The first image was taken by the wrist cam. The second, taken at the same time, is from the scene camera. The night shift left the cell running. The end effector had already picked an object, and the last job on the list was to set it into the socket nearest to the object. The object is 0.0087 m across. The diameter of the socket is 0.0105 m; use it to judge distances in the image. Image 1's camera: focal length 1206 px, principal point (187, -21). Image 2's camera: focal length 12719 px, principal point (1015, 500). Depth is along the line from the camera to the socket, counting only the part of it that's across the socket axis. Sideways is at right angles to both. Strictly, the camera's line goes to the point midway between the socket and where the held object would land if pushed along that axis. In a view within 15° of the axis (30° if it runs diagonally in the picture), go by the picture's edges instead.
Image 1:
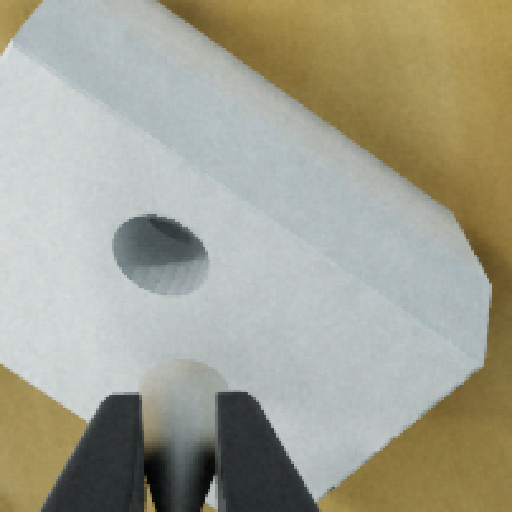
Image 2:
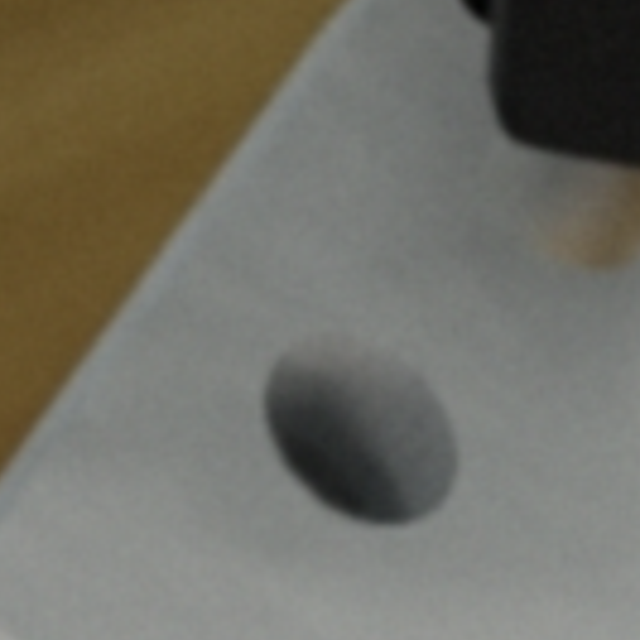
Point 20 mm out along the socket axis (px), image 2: (562, 219)
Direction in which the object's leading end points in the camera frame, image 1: [0.03, -0.41, 0.91]
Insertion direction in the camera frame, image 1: [0.28, -0.46, 0.85]
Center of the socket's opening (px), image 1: (160, 256)
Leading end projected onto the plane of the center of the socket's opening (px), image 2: (434, 341)

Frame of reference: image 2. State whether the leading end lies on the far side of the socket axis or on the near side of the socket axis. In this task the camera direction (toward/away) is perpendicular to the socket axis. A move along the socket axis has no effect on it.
Far side

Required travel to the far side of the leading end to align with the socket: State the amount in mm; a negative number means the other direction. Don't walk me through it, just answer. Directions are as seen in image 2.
-8
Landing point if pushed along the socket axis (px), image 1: (219, 300)
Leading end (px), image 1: (183, 396)
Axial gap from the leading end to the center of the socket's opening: 13 mm
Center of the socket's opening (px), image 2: (361, 429)
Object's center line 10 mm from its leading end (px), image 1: (179, 480)

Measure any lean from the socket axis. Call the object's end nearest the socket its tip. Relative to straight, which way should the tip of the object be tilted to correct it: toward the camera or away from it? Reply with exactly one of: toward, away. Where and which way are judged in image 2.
away

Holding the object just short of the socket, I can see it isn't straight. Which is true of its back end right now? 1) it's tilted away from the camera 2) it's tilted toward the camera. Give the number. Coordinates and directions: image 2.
1
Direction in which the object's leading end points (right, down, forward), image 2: [-0.41, 0.70, 0.59]
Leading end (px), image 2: (564, 204)
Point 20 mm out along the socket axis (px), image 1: (93, 403)

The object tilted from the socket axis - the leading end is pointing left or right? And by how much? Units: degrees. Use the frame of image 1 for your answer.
12 degrees left

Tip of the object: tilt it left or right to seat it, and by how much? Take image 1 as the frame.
Right by 12°
